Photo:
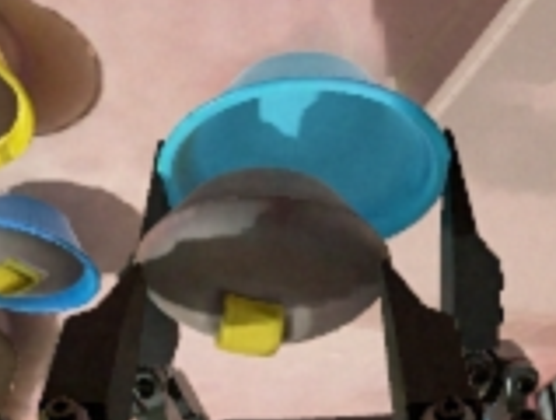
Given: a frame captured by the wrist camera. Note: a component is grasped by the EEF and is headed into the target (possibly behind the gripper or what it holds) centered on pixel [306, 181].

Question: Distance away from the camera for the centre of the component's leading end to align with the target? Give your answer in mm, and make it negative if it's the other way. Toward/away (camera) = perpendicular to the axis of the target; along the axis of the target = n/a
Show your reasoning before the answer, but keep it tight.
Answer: Leading end at (265, 214), target at (306, 181)
Gap along the axis ≈ 7.3 mm
Pushed straight in, it lands at (265, 191)
Its miss has a component of 9.0 px further from the camera
Scale that way ≈ 2.25 px/mm
Offset = 9.0 / 2.25 = 4.0 mm
So: -4.0
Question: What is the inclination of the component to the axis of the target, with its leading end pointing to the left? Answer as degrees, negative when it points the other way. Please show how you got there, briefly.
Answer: Leading end at (265, 214)
30 mm back along its center line: (264, 314)
If it were straight, that would be at (266, 315)
The difference has a component of 2.0 px to the left
At about 4.26 px/mm, that's 2.0 / 4.26 = 0.5 mm
Its back end leans asin(0.5 / 30) = 1° that way, so its leading end points to the right
So: -1
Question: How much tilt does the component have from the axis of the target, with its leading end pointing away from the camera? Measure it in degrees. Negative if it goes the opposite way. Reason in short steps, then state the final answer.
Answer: Leading end at (265, 214)
30 mm back along its center line: (264, 314)
If it were straight, that would be at (266, 315)
The difference has a component of 1.4 px nearer to the camera
At about 1.94 px/mm, that's 1.4 / 1.94 = 0.7 mm
Its back end leans asin(0.7 / 30) = 1° that way, so its leading end points further from the camera
So: 1
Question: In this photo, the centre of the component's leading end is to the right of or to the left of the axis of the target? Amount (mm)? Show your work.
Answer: Leading end at (265, 214), target at (306, 181)
Gap along the axis ≈ 7.3 mm
Pushed straight in, it lands at (265, 191)
Its miss has a component of 41.0 px to the left
Scale that way ≈ 3.84 px/mm
Offset = 41.0 / 3.84 = 10.7 mm
So: 10.7 mm left
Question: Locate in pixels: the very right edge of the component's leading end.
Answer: (348, 212)
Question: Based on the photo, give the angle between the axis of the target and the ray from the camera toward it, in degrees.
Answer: 53
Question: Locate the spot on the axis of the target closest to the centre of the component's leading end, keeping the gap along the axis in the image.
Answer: (307, 204)
